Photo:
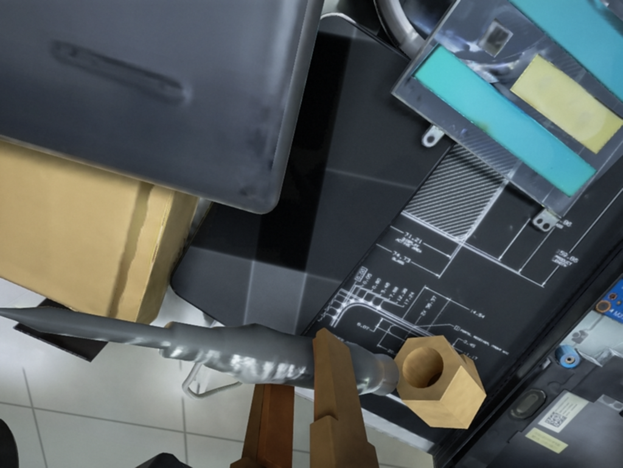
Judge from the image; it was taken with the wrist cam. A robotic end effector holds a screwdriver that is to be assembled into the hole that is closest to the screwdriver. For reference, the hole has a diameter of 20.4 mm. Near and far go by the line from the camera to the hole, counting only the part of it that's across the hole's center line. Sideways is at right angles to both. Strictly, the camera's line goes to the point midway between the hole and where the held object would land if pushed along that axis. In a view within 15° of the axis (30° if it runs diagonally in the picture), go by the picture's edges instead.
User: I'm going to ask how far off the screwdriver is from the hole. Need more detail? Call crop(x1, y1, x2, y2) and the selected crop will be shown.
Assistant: crop(290, 278, 480, 468)
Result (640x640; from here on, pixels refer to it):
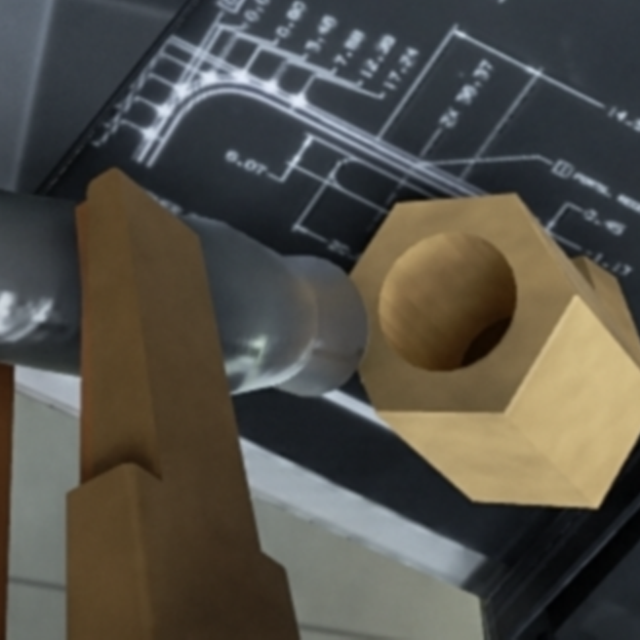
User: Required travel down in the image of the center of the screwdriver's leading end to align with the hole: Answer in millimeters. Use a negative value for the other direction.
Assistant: -15
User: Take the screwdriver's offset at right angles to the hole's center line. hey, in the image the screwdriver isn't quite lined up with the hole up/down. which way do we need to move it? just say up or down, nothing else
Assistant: up
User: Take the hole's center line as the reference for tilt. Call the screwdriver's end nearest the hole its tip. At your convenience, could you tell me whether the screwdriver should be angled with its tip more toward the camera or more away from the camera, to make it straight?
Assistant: Toward
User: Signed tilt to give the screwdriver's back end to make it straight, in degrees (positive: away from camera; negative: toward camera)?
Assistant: +15°
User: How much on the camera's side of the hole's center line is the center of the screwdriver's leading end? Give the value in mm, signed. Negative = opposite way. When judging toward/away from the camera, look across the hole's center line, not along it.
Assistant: -8
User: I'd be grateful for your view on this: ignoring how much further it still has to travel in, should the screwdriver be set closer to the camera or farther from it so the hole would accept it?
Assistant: closer
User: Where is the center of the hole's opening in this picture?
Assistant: [445, 299]
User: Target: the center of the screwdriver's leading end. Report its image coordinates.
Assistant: [320, 327]
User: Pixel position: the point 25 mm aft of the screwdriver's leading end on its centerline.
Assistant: [230, 313]
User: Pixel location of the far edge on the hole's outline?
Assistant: [399, 257]
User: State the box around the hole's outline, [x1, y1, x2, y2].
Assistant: [378, 232, 517, 371]
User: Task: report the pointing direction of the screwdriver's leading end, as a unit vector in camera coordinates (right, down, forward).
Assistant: [0.60, 0.33, 0.73]
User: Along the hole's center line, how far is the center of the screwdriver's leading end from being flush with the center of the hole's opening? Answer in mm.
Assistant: 5 mm
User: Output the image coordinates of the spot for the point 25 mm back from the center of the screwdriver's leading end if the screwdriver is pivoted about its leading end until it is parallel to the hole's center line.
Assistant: [231, 245]
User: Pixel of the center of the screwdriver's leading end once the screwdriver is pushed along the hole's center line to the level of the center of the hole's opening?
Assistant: [337, 342]
